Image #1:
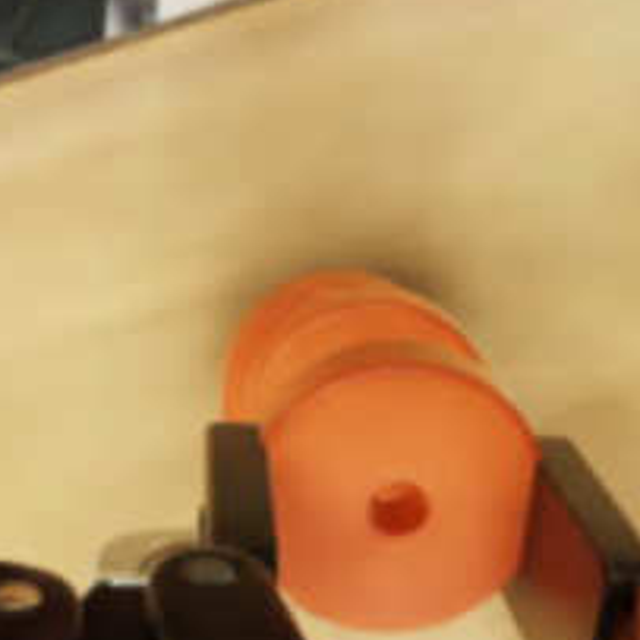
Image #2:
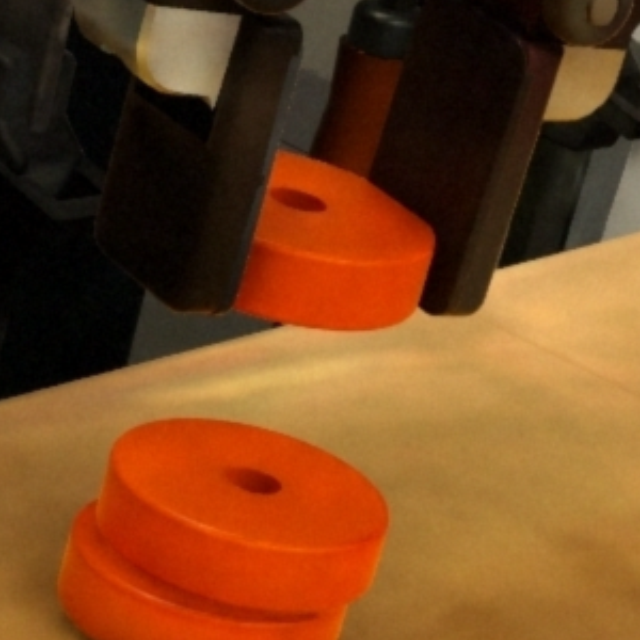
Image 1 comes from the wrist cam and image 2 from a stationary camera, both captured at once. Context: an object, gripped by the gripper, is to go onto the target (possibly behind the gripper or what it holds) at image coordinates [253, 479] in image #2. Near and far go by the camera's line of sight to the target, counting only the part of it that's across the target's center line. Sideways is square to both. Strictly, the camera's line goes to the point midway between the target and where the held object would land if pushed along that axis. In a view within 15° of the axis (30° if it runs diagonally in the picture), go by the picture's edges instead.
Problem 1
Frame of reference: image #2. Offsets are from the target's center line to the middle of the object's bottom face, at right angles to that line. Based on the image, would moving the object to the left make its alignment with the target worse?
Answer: Yes
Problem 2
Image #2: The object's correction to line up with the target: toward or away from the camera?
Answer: Toward
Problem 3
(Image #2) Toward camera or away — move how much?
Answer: 1.6 mm toward the camera.
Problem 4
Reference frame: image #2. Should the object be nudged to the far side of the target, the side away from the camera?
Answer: No
